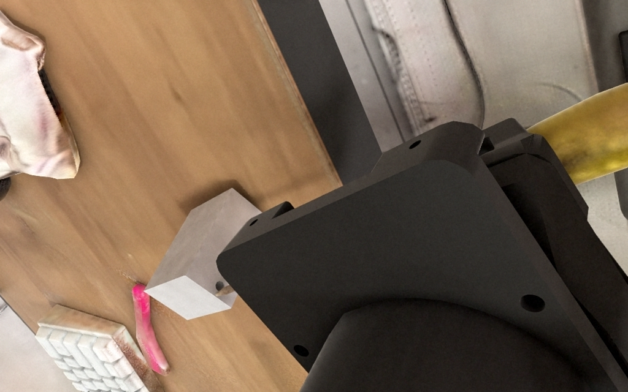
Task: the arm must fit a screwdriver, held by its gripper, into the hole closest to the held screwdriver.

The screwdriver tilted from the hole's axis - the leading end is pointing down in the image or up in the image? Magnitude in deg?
down, 4 degrees
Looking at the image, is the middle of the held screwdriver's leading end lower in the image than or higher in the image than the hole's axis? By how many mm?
lower, 3.5 mm
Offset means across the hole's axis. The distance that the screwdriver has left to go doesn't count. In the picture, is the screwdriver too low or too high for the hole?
It's too low in the picture.
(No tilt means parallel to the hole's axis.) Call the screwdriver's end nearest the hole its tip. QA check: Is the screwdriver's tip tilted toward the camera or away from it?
The tip is tilted 8° toward the camera.
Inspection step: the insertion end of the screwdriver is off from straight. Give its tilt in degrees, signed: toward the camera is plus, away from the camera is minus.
8°
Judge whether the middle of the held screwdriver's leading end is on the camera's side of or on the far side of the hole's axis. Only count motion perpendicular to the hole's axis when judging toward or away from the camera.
camera's side
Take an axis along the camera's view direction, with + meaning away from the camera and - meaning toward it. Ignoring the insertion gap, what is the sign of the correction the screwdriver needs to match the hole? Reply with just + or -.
+
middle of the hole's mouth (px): [220, 286]
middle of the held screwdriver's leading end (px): [216, 294]
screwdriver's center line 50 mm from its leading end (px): [285, 265]
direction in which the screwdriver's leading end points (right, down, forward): [-0.73, 0.37, 0.57]
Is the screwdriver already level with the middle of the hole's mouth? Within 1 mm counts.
yes
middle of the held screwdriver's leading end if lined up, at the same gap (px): [220, 286]
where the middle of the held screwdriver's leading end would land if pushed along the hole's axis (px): [216, 294]
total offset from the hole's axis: 4.9 mm
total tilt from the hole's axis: 9 degrees
